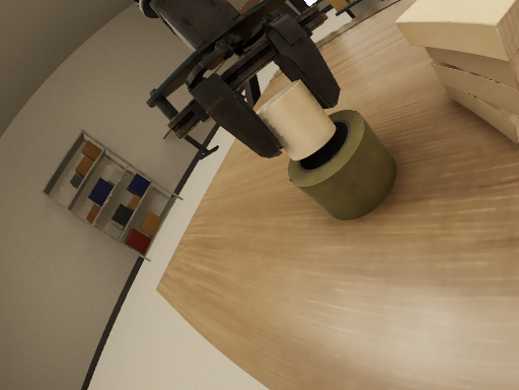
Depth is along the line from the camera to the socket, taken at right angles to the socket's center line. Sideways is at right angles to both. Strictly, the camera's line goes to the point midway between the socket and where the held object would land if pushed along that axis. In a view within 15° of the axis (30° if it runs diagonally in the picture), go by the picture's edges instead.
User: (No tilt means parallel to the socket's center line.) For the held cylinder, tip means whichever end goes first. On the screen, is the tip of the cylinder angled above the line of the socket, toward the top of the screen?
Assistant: No

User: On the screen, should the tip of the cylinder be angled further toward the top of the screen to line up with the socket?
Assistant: Yes

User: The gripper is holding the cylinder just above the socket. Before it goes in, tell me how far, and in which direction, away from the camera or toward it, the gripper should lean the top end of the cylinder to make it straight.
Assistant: 9 degrees, toward the camera

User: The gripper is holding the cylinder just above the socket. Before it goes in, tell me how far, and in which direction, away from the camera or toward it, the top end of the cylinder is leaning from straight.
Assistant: 9 degrees, away from the camera

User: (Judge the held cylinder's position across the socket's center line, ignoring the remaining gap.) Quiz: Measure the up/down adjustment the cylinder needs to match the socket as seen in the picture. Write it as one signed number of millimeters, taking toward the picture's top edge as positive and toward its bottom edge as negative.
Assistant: +2.6 mm

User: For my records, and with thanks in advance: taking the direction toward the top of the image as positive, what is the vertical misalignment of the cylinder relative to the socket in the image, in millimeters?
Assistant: -2.6 mm

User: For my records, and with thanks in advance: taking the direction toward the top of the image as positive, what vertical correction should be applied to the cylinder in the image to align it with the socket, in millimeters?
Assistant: +2.6 mm
